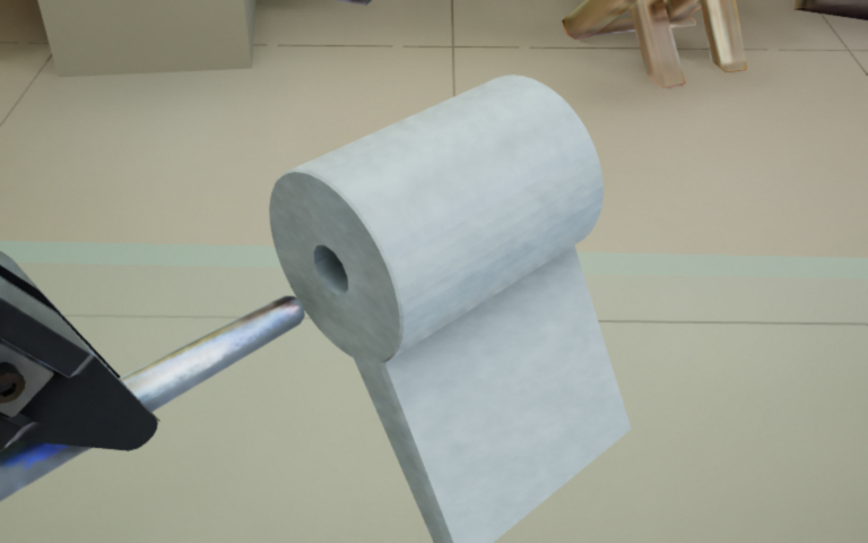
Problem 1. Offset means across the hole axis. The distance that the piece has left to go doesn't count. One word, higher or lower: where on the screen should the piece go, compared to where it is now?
higher

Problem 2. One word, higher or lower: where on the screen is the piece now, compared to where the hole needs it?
lower

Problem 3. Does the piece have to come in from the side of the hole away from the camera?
Yes

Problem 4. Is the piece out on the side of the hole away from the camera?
Yes

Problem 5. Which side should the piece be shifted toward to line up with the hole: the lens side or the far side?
the lens side
